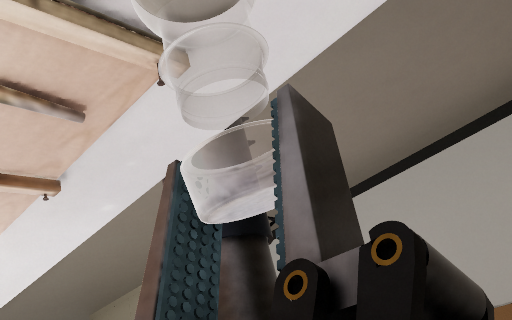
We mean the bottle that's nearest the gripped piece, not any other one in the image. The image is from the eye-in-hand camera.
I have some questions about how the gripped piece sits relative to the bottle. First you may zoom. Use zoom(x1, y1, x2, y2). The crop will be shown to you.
zoom(90, 50, 330, 290)
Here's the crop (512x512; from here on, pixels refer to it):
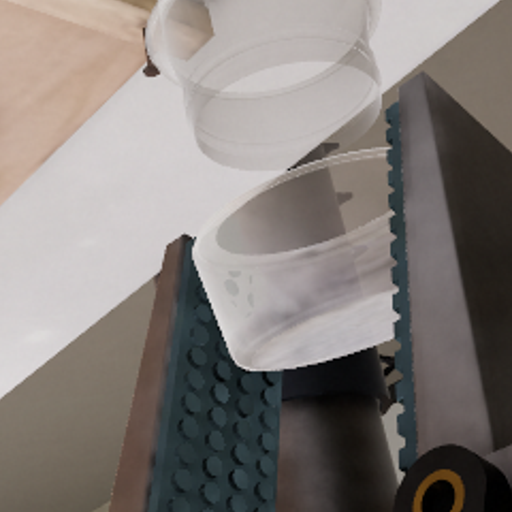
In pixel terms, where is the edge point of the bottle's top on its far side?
[298, 154]
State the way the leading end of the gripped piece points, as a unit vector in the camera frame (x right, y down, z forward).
[-0.32, -0.90, 0.29]
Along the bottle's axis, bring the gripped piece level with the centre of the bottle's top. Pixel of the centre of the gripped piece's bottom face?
[291, 103]
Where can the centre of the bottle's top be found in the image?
[286, 105]
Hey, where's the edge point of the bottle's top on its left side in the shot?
[188, 129]
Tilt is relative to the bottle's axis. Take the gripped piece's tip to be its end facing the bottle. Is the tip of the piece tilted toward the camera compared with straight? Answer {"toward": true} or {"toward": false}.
{"toward": true}
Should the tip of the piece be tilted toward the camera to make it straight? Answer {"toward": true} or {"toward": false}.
{"toward": false}
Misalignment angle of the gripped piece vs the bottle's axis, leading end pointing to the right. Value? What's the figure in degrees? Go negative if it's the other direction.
-5
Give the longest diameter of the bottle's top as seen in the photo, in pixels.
198
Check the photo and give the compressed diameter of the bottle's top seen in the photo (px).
108
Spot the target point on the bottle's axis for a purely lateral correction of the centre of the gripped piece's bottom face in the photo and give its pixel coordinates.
[313, 212]
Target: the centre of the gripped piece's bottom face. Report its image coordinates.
[319, 210]
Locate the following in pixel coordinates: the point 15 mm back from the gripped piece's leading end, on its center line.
[349, 296]
